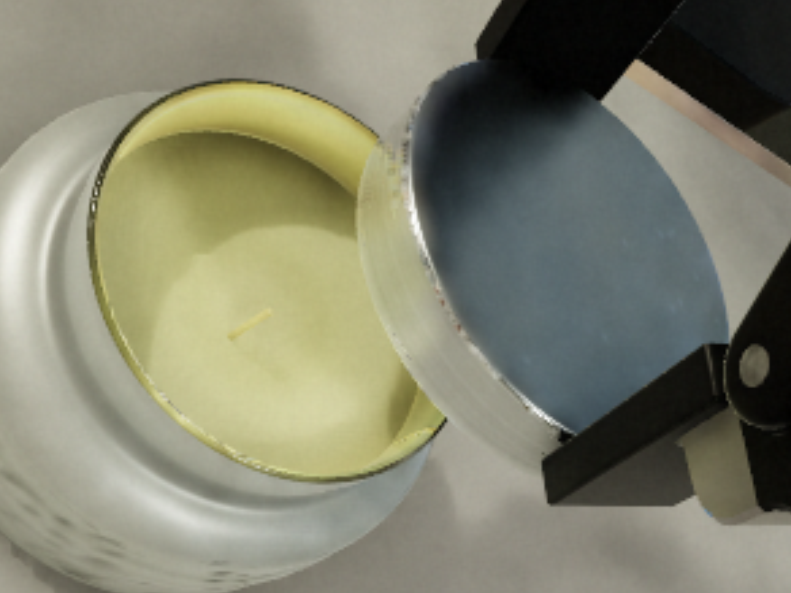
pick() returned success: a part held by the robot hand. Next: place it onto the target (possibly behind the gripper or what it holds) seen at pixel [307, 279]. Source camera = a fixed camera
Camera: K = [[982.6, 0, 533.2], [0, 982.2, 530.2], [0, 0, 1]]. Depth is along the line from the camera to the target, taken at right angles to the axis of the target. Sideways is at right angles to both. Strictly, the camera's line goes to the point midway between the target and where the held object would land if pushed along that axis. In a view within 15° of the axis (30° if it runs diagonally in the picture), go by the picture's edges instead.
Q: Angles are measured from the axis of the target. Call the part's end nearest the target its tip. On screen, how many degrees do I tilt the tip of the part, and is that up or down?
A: 5.9°, up

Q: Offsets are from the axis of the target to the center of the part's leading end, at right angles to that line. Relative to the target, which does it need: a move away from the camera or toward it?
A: toward

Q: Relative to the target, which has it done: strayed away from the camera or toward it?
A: away

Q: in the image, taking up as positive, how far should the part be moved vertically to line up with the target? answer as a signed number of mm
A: +18.8 mm

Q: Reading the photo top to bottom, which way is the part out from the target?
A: Toward the bottom

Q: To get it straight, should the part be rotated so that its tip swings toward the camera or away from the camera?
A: Away from the camera
